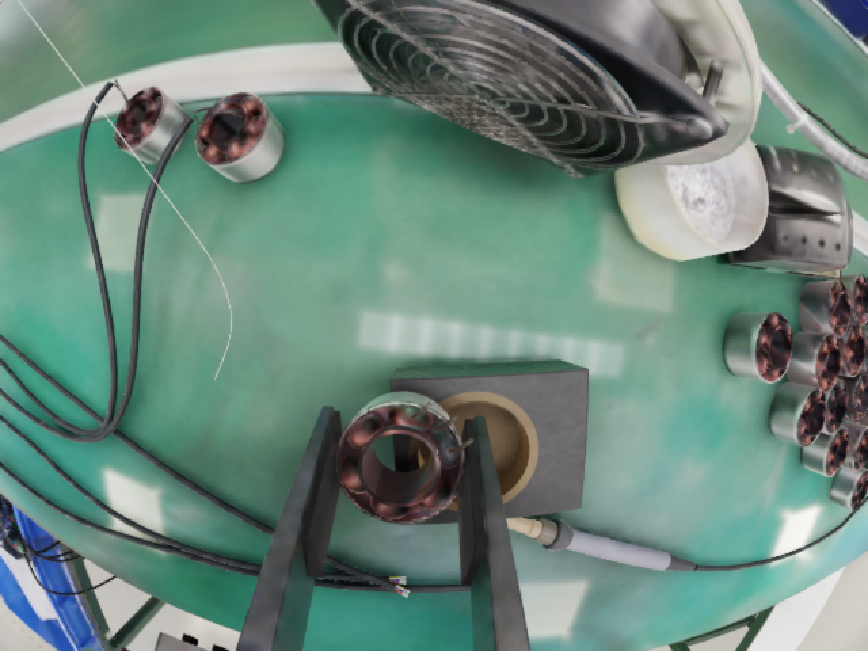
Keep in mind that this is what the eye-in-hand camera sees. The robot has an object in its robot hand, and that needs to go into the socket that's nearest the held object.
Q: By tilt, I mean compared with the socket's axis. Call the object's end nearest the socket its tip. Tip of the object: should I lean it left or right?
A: Right.

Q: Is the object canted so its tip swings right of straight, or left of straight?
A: Left

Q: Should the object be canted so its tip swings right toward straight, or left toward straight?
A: Right

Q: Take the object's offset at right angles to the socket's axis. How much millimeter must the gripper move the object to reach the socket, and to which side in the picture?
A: 30 mm to the right

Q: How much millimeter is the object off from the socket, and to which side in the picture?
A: 30 mm to the left

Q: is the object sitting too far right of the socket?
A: no

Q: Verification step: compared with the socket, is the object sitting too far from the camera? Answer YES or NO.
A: NO

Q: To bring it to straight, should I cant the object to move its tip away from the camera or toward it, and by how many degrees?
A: Tip toward the camera, 5.2°

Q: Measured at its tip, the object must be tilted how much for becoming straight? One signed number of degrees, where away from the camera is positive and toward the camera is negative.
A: -5.2°
